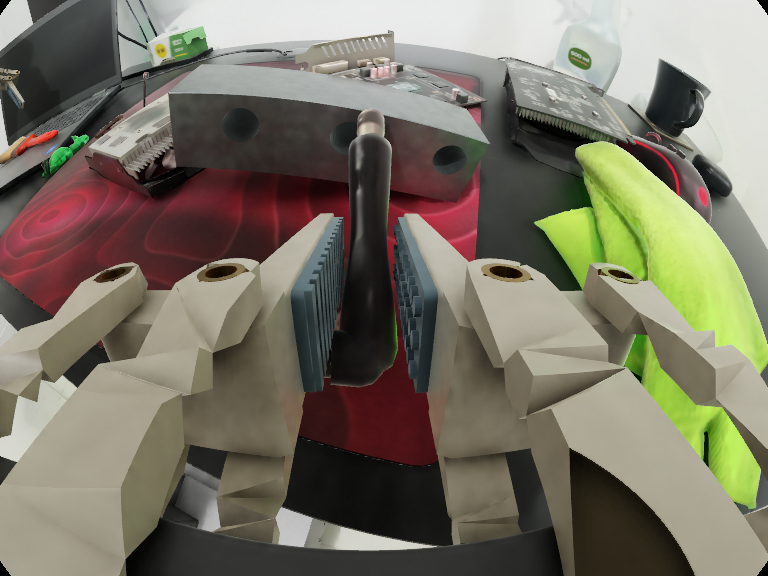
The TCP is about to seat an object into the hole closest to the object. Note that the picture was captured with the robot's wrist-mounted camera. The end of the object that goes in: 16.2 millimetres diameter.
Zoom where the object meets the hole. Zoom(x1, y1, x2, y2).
zoom(260, 40, 480, 260)
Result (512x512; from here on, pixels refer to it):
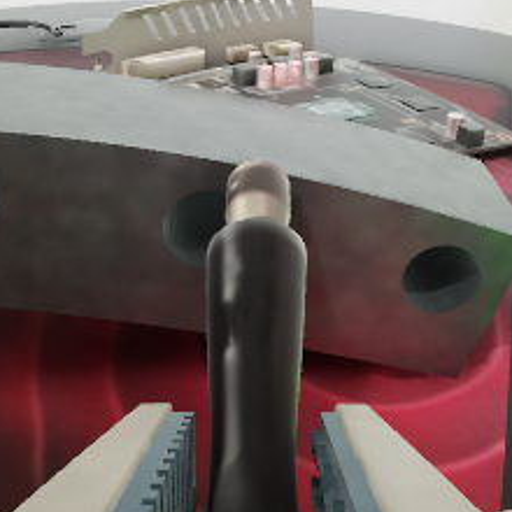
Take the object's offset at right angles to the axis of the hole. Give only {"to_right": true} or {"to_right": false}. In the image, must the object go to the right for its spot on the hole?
{"to_right": false}
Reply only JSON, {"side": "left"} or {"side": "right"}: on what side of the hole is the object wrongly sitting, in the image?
{"side": "right"}
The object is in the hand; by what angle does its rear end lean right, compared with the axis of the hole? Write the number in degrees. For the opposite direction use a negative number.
-5
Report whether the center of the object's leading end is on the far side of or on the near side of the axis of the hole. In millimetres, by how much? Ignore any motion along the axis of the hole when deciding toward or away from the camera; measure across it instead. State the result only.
11.7 mm to the near side
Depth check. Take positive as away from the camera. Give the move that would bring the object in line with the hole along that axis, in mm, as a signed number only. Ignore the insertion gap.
+11.7
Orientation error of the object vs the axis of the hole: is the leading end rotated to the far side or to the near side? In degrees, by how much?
8° to the near side
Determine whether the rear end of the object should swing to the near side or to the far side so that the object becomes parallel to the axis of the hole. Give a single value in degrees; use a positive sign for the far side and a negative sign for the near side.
-8
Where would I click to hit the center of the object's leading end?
(258, 179)
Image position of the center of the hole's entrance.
(208, 229)
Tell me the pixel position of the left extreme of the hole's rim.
(162, 233)
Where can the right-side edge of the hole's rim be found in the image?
(253, 226)
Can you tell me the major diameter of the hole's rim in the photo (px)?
91
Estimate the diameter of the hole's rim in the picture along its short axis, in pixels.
77
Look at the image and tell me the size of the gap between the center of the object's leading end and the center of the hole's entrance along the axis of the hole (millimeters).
2.7
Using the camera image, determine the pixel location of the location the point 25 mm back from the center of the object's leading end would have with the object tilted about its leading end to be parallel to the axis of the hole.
(267, 244)
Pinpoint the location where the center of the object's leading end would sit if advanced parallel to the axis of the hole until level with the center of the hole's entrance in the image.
(257, 173)
